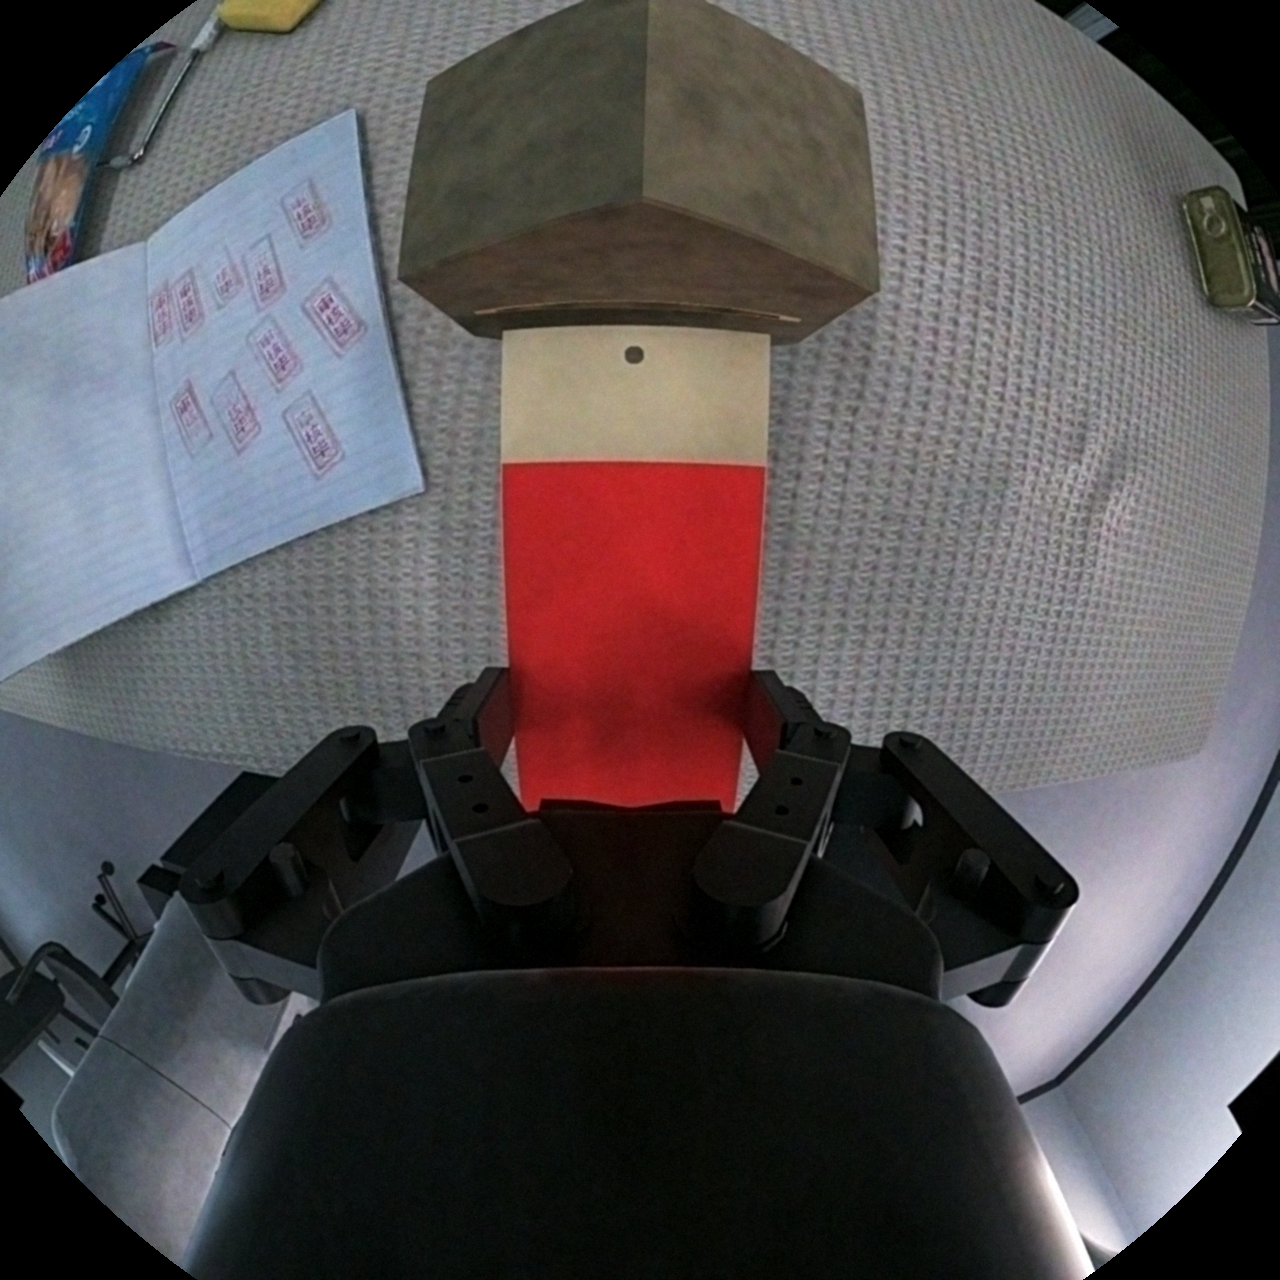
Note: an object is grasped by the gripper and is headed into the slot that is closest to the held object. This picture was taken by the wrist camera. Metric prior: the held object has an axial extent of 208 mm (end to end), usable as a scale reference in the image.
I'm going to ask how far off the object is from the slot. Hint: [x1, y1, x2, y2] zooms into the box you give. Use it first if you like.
[190, 160, 900, 870]
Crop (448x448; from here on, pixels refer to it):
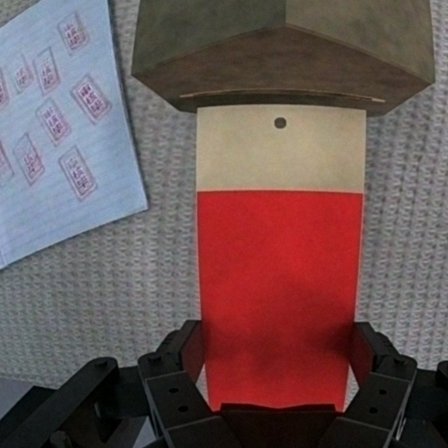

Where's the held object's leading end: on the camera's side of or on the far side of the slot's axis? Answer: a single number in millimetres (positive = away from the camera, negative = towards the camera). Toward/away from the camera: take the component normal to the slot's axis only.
2

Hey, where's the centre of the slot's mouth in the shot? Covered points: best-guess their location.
[282, 91]

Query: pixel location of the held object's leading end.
[282, 104]

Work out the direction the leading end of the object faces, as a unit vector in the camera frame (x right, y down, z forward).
[0.02, -0.95, -0.32]

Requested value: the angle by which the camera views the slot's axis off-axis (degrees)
73°

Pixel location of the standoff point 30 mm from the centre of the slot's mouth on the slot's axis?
[280, 161]

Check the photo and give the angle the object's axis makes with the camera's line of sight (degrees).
75°

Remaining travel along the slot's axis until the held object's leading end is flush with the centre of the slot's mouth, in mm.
5 mm

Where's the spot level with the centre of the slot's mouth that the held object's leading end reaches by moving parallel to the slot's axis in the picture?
[282, 92]
